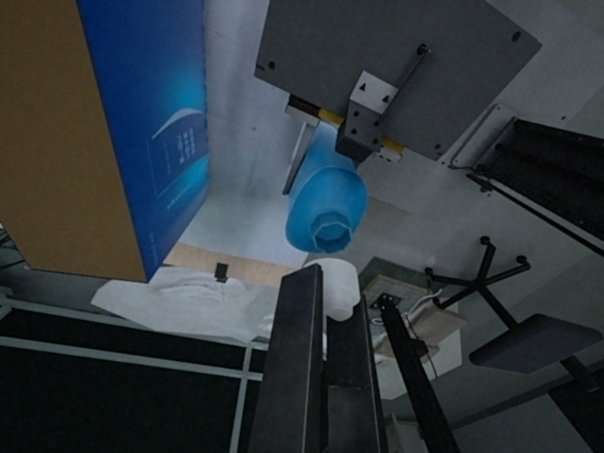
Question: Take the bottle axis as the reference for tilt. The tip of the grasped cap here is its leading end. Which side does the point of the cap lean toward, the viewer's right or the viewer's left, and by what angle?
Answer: The viewer's right, 9°
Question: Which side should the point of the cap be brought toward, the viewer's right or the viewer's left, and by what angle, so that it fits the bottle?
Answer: The viewer's left, 9°
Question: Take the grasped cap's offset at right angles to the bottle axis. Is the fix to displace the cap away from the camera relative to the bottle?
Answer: No
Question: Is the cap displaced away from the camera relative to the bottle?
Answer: Yes
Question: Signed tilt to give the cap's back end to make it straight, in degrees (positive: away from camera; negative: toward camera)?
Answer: -12°
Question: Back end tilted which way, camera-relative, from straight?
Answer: Away from the camera.
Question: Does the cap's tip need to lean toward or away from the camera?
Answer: It needs to lean away from the camera.
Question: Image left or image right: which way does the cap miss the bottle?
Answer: Image left
